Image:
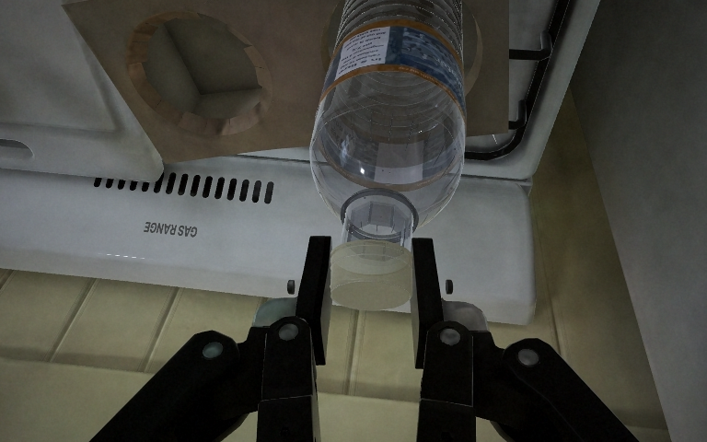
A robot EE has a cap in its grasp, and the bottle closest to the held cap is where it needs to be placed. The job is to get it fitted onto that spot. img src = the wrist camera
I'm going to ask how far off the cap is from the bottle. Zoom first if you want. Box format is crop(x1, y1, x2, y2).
crop(280, 170, 460, 350)
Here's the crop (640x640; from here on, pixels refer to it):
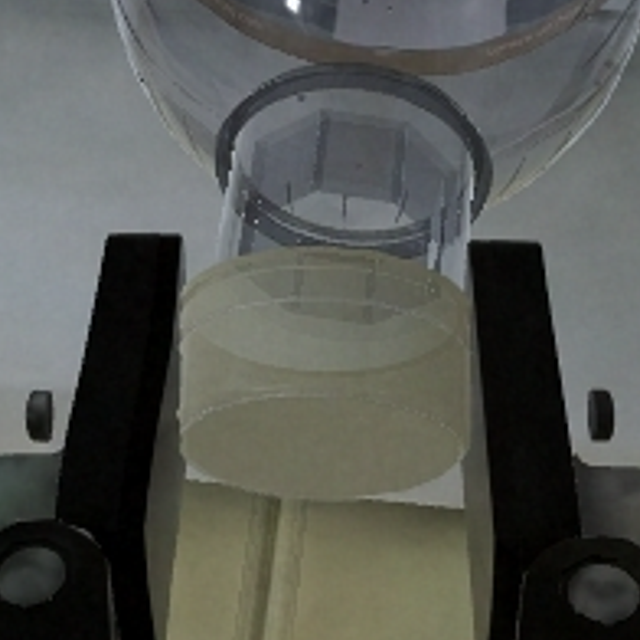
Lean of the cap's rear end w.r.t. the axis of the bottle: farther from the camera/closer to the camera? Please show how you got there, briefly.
If it were straight, the cap would be seen about 53° from end-on
It's seen about 64° from end-on
Its rear end leans 64 - 53 = 11° farther from the camera, so its leading end points closer to the camera
Answer: Farther
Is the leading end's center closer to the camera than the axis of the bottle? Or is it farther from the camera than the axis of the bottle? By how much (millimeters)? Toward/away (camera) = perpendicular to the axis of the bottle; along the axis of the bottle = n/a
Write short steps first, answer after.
Leading end at (323, 316), bottle at (342, 256)
Gap along the axis ≈ 10.8 mm
Pushed straight on, it lands at (334, 226)
Its miss has a component of 28.1 px closer to the camera
Scale that way ≈ 6.6 px/mm
Offset = 28.1 / 6.6 = 4.3 mm
Answer: Closer, 4.3 mm
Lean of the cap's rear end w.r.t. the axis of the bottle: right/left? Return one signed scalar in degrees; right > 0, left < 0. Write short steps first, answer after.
Leading end at (323, 316)
10 mm back along its center line: (321, 417)
If it were straight, that would be at (312, 405)
The difference has a component of 9.7 px right
At about 11.22 px/mm, that's 9.7 / 11.22 = 0.9 mm
Its rear end leans asin(0.9 / 10) = 5° that way, so its leading end points left
Answer: +5
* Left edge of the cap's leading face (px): (174, 309)
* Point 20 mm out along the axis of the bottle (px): (322, 426)
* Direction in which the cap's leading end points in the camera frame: [0.04, -0.87, 0.50]
